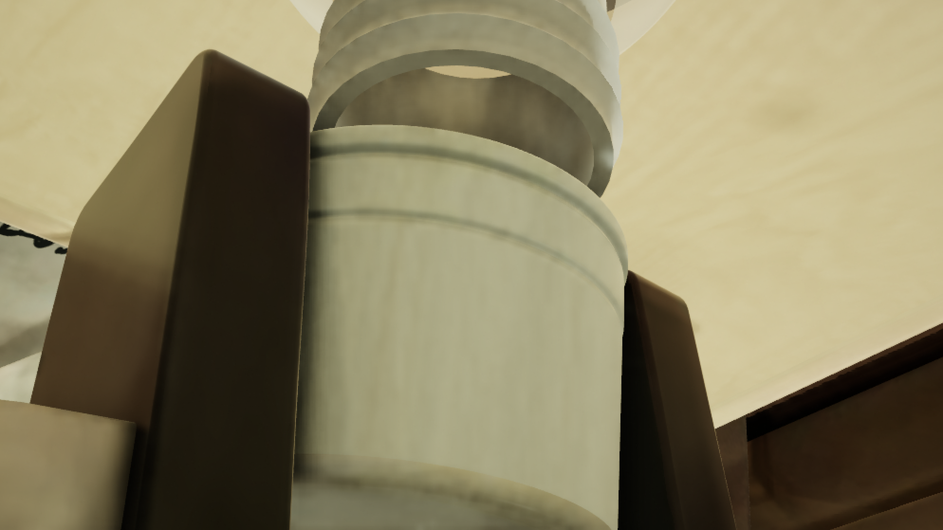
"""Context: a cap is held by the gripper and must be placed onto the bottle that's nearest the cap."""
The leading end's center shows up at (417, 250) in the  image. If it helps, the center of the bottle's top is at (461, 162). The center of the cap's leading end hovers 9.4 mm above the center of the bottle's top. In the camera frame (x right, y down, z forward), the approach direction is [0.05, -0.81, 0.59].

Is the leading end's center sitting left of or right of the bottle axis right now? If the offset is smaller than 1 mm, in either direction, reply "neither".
Left

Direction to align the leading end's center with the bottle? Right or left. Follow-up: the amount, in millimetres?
Right, 3 mm

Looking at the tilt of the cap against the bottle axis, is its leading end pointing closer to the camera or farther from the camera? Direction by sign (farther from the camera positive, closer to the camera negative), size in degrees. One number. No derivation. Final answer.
-6
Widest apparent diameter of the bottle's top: 304 px
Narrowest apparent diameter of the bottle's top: 203 px
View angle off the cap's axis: 60 degrees
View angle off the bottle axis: 49 degrees
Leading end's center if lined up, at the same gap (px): (455, 254)
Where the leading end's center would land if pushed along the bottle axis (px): (426, 158)
